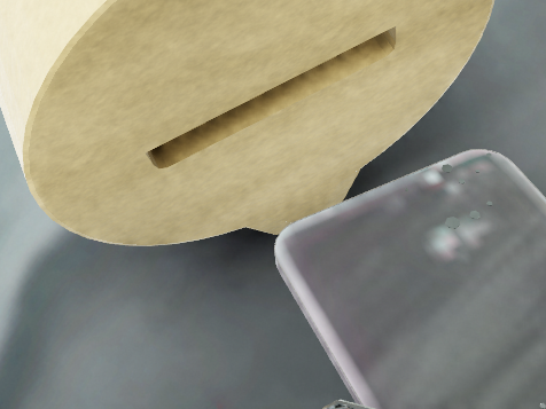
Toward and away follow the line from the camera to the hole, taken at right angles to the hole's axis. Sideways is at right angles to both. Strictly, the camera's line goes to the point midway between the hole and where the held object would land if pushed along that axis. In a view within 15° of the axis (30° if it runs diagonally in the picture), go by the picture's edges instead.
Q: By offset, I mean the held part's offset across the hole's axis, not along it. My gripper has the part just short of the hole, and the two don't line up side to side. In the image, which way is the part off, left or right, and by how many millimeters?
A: Right, 12 mm

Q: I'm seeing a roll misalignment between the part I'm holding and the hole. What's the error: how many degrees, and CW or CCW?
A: 12° CW

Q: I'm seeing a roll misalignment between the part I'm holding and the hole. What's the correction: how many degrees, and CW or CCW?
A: 12° CCW

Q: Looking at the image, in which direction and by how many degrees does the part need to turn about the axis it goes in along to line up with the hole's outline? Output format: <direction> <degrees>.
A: counterclockwise 12

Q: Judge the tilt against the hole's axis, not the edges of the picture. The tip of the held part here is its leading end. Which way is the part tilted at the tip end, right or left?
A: Left

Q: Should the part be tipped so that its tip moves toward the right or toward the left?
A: Its tip should move toward the right.

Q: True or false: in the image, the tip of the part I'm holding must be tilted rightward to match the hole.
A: True

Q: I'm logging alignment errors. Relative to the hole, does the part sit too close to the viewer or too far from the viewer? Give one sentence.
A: It sits too far from the viewer.

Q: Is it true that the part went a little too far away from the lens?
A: Yes

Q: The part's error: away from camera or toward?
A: Away from the camera.

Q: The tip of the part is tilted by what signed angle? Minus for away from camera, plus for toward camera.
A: -7°

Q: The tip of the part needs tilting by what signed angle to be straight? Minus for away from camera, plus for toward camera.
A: +7°

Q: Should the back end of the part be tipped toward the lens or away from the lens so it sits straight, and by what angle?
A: Away from the lens, 7°
